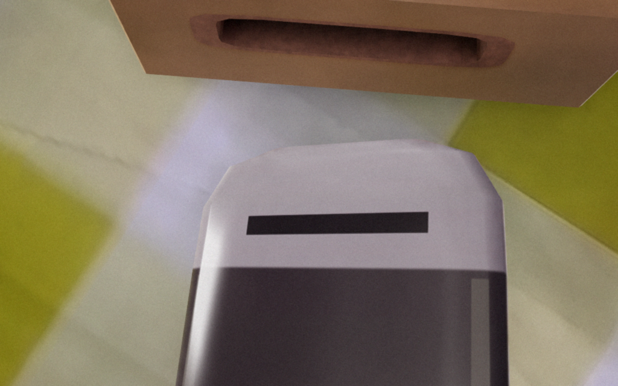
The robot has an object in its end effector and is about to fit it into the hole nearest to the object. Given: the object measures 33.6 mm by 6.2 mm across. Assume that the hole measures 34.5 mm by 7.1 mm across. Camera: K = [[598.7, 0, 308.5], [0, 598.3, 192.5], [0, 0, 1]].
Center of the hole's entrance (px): (350, 42)
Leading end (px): (348, 150)
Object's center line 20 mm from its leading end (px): (335, 330)
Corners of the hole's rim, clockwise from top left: (213, 15), (492, 37), (475, 66), (220, 46)
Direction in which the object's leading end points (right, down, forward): [0.09, -0.94, 0.32]
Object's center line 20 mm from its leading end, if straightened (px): (336, 331)
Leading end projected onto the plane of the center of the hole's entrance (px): (356, 20)

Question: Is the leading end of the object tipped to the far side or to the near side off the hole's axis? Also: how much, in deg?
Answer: Far side, 1°

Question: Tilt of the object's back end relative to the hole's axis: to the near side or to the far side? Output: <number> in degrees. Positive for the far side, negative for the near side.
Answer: -1

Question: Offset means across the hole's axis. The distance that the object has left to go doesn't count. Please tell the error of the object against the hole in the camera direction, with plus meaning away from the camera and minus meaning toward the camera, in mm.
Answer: -5 mm

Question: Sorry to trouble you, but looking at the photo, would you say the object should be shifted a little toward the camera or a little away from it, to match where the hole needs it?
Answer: away

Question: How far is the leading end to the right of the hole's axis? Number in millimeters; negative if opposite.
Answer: +1

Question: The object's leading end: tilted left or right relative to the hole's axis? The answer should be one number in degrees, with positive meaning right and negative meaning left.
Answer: +1

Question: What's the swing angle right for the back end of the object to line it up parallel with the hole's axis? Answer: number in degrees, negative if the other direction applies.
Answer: +1

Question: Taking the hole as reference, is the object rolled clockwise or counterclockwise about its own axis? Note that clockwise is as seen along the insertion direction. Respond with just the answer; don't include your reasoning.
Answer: Counterclockwise

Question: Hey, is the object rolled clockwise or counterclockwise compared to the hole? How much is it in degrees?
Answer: Counterclockwise, 21°
